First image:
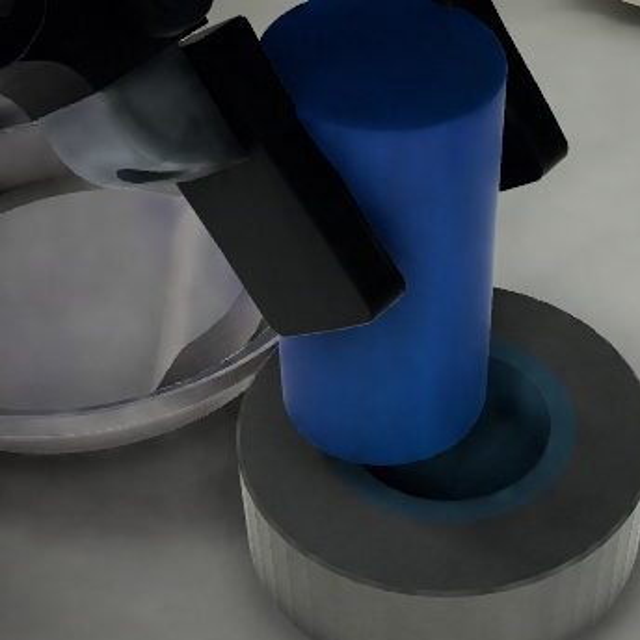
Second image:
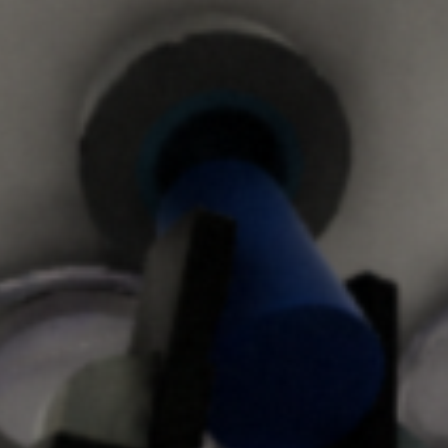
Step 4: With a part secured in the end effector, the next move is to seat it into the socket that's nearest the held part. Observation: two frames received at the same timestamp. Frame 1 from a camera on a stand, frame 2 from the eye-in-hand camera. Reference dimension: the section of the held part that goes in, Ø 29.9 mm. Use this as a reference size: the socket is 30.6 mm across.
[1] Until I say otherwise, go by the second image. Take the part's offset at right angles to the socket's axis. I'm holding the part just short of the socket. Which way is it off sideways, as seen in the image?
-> Left.
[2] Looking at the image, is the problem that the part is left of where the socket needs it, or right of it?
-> It's left of it.
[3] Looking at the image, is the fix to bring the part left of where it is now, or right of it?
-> The fix is to bring it right.
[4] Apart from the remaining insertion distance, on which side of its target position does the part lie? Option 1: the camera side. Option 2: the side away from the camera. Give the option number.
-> 2
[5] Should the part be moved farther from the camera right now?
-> No
